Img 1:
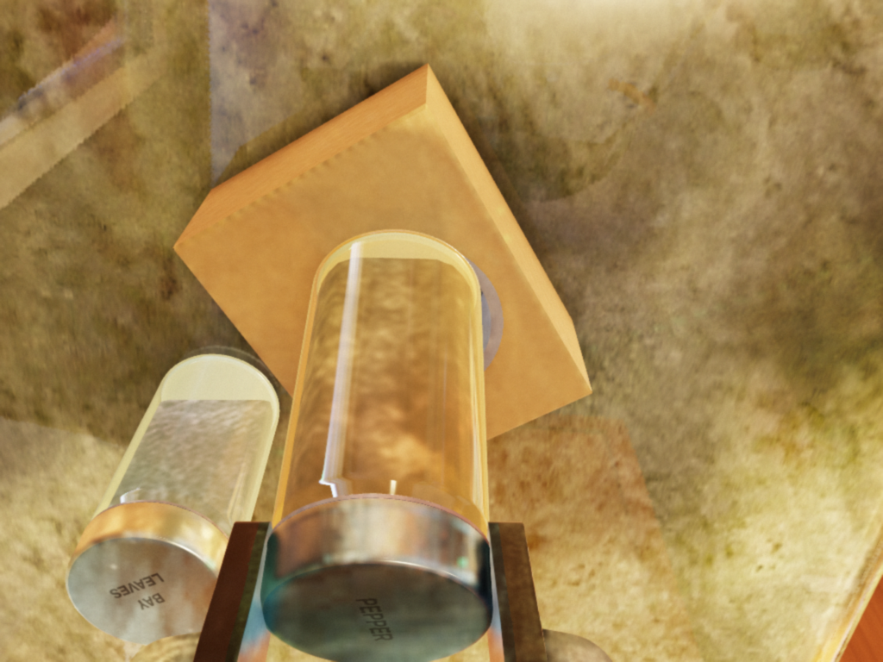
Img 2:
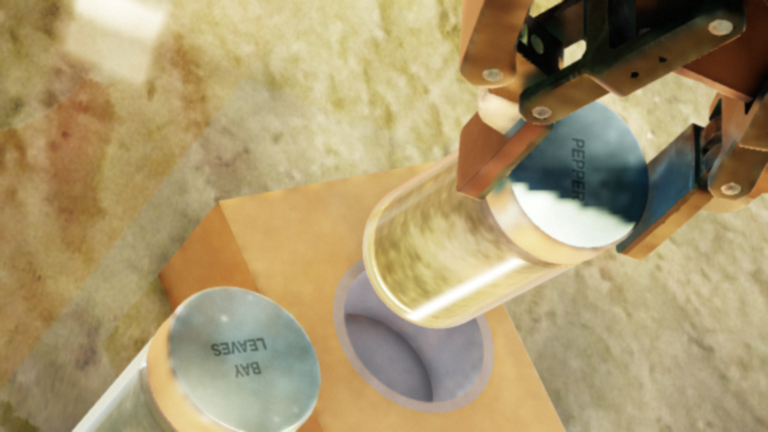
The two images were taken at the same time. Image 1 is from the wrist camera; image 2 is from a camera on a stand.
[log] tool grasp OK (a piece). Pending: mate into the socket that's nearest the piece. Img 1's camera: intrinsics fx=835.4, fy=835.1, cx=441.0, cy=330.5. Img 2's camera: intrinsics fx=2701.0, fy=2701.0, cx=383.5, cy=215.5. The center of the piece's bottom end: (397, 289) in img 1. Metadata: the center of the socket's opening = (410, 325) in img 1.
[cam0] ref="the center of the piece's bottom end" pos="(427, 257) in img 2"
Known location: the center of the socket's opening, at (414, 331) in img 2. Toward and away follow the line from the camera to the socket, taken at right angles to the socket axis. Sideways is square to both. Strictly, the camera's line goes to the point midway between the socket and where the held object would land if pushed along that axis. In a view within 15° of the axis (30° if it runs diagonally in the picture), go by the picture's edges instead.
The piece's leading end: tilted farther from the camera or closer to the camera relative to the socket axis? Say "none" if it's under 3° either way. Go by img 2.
Farther
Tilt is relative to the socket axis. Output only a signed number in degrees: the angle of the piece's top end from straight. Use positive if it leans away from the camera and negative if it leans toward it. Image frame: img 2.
-13
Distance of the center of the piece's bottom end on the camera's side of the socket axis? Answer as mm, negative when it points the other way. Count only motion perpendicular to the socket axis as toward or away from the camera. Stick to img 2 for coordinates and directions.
-13.3
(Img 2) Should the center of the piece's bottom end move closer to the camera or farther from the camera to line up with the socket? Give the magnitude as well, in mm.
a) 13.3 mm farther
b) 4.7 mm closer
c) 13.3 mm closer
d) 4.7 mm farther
c
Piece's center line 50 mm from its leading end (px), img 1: (387, 441)
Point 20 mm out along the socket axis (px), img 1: (408, 362)
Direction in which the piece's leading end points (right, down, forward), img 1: [0.01, -0.71, 0.70]
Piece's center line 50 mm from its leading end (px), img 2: (505, 212)
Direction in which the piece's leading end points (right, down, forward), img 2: [-0.42, 0.27, 0.87]
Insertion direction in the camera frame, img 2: [-0.46, 0.50, 0.74]
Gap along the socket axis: 12.2 mm
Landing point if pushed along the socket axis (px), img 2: (407, 277)
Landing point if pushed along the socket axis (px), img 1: (399, 269)
